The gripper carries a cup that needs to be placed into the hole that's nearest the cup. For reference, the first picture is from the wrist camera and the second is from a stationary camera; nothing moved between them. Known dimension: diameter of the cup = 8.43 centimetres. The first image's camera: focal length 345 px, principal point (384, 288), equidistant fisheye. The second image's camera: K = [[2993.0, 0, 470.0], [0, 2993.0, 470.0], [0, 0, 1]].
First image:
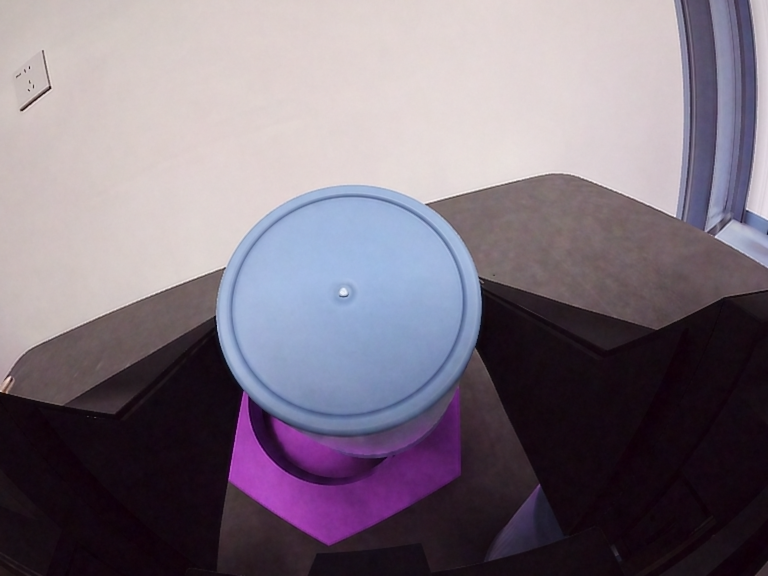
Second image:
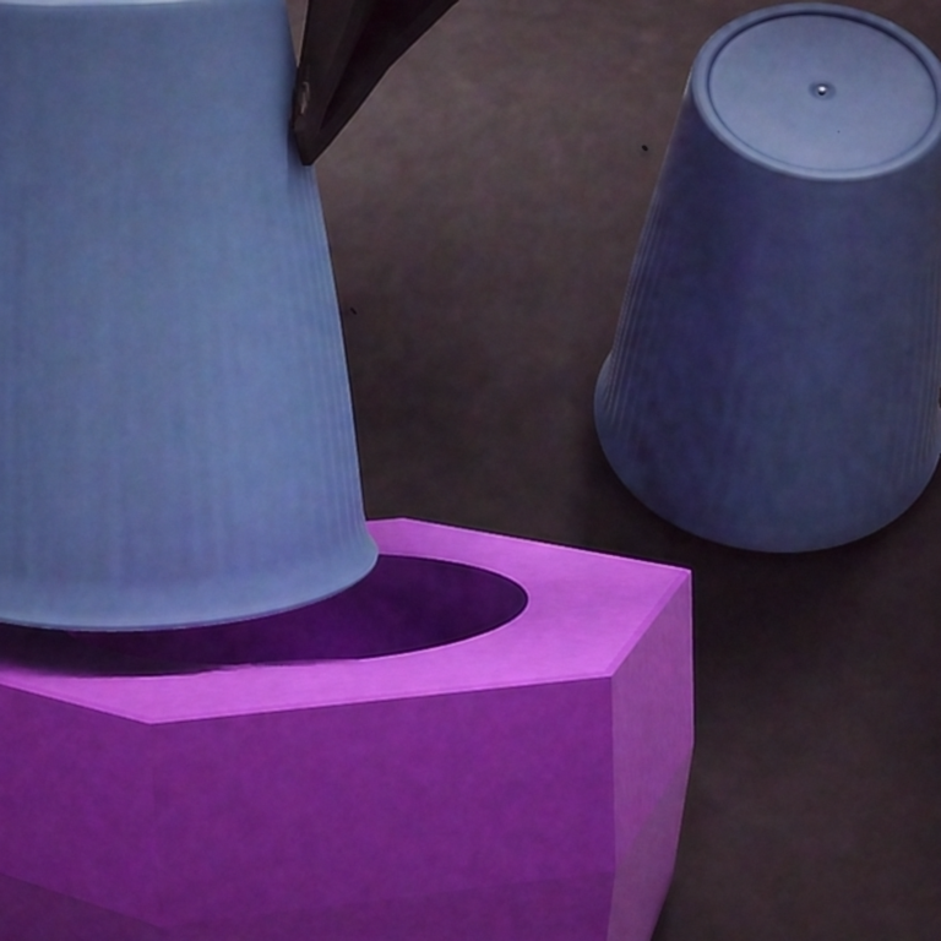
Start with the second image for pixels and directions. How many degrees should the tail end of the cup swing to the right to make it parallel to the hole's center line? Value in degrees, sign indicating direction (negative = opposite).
0

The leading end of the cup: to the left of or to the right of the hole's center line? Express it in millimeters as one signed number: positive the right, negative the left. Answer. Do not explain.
-26.2

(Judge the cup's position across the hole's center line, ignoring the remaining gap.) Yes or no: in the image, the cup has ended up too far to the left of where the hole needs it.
Yes

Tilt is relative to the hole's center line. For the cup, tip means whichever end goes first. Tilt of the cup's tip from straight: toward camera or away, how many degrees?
Away, 3°

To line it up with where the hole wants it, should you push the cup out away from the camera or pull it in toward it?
Push out

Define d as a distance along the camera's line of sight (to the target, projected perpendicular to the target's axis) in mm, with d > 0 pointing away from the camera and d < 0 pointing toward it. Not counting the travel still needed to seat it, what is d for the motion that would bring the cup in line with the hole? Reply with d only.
6.7
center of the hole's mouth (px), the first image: (327, 403)
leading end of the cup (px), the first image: (369, 373)
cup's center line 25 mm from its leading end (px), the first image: (366, 365)
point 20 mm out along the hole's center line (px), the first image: (321, 402)
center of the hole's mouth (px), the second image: (294, 604)
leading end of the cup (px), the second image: (153, 566)
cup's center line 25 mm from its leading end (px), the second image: (147, 437)
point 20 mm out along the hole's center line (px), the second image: (290, 502)
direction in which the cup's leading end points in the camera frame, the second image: [0.02, 0.97, 0.24]
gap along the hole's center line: 10.3 mm
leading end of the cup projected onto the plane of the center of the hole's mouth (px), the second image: (156, 620)
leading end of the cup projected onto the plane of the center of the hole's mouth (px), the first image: (370, 375)
